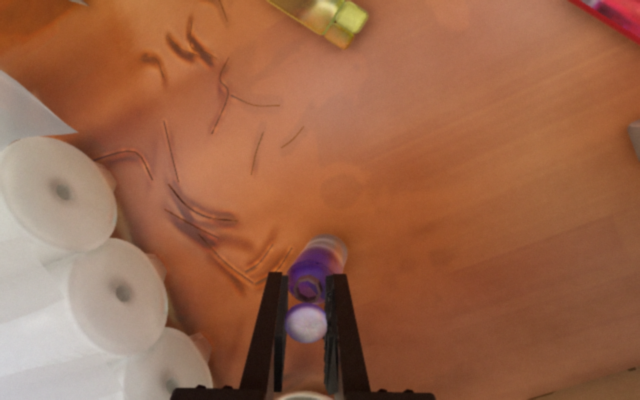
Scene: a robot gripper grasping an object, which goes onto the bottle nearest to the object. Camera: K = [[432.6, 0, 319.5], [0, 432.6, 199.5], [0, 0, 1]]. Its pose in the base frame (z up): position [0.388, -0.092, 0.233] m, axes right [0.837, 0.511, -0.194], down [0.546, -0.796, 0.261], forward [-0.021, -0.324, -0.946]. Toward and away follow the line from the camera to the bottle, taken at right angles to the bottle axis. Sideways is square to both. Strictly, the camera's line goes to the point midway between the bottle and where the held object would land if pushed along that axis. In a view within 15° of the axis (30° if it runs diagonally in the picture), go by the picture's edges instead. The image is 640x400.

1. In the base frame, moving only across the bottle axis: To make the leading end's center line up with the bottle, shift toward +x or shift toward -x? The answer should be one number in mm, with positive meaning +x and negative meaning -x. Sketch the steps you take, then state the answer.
Move to the right ≈ -4.8 mm, along [0.99, 0.16, 0.00]
Move away from the viewer ≈ -1.2 mm, along [0.16, -0.99, 0.00]
x: -4.8 × 0.99 + -1.2 × 0.16 = -4.9 mm
Answer: -4.9
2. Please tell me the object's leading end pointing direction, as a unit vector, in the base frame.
[-0.17, -0.13, -0.98]
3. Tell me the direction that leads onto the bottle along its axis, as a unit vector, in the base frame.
[0.00, 0.00, -1.00]
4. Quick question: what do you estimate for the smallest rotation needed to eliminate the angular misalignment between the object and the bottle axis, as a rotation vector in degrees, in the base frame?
[8, -10, 0]
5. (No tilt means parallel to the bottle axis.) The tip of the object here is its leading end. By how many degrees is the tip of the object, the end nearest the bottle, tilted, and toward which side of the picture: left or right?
11° to the left
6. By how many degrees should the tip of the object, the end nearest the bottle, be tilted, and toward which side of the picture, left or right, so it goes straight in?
11° to the right
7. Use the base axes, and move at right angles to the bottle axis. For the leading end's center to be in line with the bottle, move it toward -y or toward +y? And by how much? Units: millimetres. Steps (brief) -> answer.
Move to the right ≈ -4.8 mm, along [0.99, 0.16, 0.00]
Move away from the viewer ≈ -1.2 mm, along [0.16, -0.99, 0.00]
y: -4.8 × 0.16 + -1.2 × -0.99 = 0.4 mm
Answer: 0.4 mm +y
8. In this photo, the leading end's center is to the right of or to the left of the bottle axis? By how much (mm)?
4.8 mm right
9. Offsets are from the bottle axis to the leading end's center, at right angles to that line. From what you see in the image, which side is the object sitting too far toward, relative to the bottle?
The right
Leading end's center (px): (306, 318)
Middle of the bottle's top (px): (306, 291)
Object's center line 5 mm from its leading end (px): (306, 324)
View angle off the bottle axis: 30 deg
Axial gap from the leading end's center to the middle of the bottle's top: 18.6 mm
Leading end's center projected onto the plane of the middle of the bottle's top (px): (315, 297)
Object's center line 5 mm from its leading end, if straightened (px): (303, 324)
